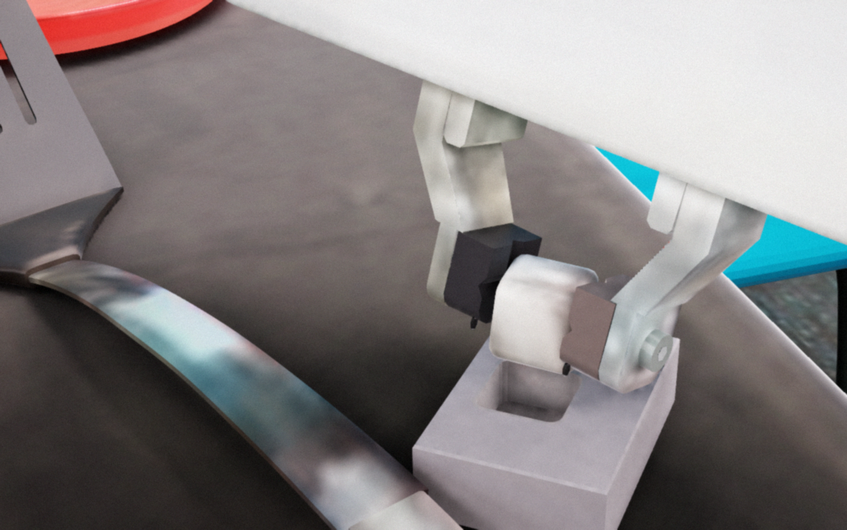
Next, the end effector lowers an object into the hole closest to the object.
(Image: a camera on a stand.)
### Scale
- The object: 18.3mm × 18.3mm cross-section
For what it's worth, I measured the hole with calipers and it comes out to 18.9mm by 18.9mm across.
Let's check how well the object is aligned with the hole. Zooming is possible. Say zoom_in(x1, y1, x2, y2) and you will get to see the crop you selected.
zoom_in(420, 240, 690, 510)
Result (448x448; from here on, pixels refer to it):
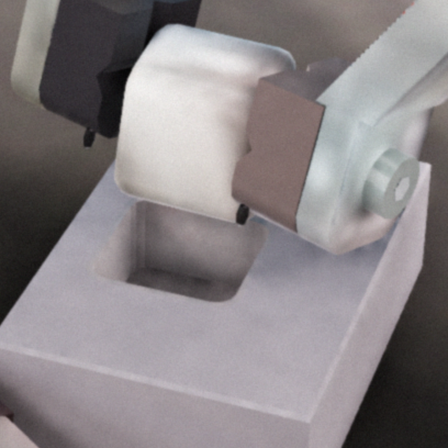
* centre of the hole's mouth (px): (181,249)
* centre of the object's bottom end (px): (195,185)
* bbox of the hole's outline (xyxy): [86, 196, 274, 306]
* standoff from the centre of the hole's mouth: 11 mm
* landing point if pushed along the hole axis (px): (193,256)
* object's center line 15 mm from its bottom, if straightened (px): (198,82)
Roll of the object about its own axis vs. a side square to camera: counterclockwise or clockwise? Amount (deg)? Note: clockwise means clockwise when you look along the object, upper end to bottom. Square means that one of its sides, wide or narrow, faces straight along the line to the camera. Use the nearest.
clockwise, 10 degrees
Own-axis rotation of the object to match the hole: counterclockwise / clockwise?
clockwise
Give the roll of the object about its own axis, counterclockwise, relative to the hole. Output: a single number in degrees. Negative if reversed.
4
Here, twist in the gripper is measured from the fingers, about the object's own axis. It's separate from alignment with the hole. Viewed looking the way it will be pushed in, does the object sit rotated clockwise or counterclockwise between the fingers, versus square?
counterclockwise
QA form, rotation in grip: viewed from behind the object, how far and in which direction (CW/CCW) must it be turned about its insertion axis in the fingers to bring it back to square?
22° CW
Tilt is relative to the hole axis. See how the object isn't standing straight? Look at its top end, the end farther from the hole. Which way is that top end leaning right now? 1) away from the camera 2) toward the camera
1
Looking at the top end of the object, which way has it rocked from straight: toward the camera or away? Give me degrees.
Away from the camera, 3°
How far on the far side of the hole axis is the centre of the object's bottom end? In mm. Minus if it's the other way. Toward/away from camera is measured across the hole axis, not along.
-1
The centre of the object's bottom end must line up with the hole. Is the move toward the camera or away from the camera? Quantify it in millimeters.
away, 1 mm
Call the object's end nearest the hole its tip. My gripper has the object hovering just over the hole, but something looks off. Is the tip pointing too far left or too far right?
Too far left.
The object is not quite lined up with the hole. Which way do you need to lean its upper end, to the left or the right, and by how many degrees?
To the left, 6°
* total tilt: 7 degrees
